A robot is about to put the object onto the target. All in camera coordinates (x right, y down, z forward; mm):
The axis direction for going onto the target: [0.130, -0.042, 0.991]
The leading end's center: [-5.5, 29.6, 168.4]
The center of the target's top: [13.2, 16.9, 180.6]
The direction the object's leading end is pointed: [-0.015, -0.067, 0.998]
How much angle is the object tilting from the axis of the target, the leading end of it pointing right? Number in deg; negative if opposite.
-8
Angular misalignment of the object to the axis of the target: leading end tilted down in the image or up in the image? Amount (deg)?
1 degree up
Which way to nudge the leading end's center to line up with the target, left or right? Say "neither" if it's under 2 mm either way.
Right
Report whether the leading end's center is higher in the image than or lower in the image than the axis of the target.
Lower
